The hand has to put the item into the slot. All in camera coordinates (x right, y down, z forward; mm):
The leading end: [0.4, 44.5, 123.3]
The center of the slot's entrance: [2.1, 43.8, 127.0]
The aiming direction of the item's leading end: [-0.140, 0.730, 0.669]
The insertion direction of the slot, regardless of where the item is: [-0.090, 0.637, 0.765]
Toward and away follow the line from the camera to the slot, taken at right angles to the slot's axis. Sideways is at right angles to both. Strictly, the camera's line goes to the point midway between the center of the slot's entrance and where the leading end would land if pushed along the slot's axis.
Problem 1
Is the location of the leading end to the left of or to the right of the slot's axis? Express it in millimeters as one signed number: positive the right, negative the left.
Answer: -1.0

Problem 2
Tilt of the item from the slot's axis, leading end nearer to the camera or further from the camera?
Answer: Nearer

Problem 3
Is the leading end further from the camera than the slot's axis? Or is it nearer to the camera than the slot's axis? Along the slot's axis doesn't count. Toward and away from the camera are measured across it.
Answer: Nearer

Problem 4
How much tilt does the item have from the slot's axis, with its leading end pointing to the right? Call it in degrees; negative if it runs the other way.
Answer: -0.8
